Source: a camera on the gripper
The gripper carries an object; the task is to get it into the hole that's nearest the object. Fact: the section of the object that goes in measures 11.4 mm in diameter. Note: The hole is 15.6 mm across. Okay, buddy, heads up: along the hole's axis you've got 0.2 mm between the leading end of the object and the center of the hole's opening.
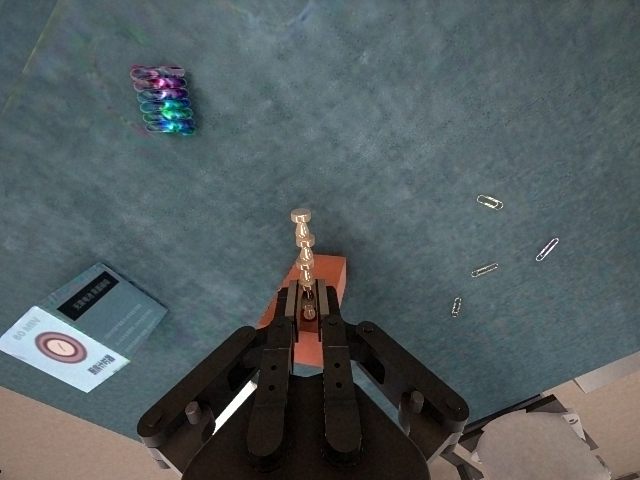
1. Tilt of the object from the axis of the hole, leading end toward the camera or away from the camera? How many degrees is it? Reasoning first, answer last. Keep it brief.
Leading end at (309, 316)
50 mm back along its center line: (305, 258)
If it were straight, that would be at (305, 257)
The difference has a component of 1.1 px toward the camera
At about 0.81 px/mm, that's 1.1 / 0.81 = 1.4 mm
Its rear end leans asin(1.4 / 50) = 2° that way, so its leading end points away from the camera
=> 2° away
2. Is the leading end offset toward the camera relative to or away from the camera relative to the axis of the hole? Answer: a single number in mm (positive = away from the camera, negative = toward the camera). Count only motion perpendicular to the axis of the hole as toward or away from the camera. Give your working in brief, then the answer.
Leading end at (309, 316), hole at (309, 314)
Gap along the axis ≈ 0.2 mm
Pushed straight in, it lands at (309, 316)
Its miss has a component of 2.7 px toward the camera
Scale that way ≈ 0.97 px/mm
Offset = 2.7 / 0.97 = 2.8 mm
=> -2.8
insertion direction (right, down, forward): [0.04, 0.89, 0.46]
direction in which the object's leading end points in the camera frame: [0.04, 0.88, 0.48]
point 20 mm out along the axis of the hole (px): (308, 292)
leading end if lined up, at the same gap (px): (309, 313)
